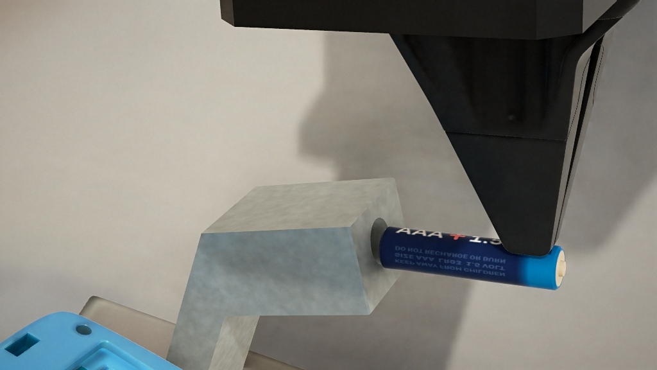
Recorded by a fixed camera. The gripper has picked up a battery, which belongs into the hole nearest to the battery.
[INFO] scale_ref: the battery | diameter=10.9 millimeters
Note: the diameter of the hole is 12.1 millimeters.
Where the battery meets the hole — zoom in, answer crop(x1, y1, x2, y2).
crop(340, 150, 560, 370)
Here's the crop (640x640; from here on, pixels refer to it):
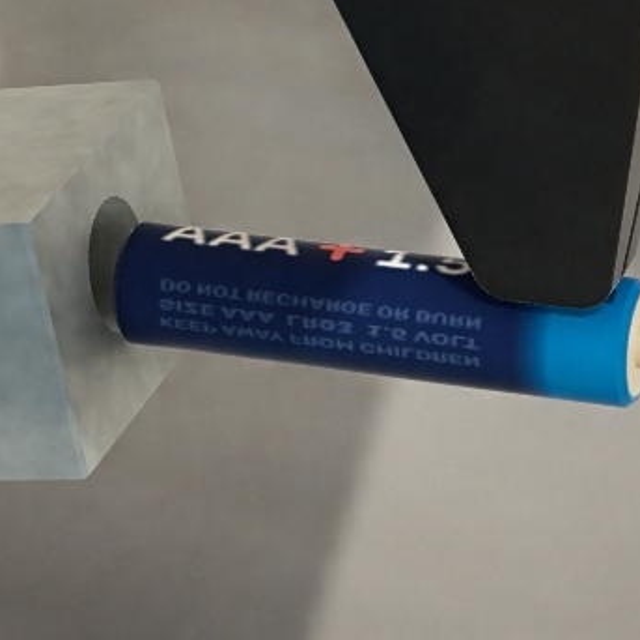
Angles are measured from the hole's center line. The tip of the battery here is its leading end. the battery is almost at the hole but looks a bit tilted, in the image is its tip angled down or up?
its tip is angled up.
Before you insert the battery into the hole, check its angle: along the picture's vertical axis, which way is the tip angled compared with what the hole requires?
Up
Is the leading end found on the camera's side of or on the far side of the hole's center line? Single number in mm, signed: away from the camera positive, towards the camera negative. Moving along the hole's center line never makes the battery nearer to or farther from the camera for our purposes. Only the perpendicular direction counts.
0.2
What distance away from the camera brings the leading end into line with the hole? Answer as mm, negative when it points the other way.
-0.2
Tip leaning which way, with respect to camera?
Toward the camera.
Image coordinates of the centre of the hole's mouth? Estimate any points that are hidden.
(117, 264)
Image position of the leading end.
(132, 281)
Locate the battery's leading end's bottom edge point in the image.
(126, 342)
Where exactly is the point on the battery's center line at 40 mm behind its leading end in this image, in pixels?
(573, 336)
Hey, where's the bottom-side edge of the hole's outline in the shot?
(120, 332)
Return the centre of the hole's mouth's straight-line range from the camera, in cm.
30.8 cm
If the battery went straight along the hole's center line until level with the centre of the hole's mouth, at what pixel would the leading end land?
(119, 282)
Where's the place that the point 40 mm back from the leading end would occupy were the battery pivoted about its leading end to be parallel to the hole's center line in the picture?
(567, 266)
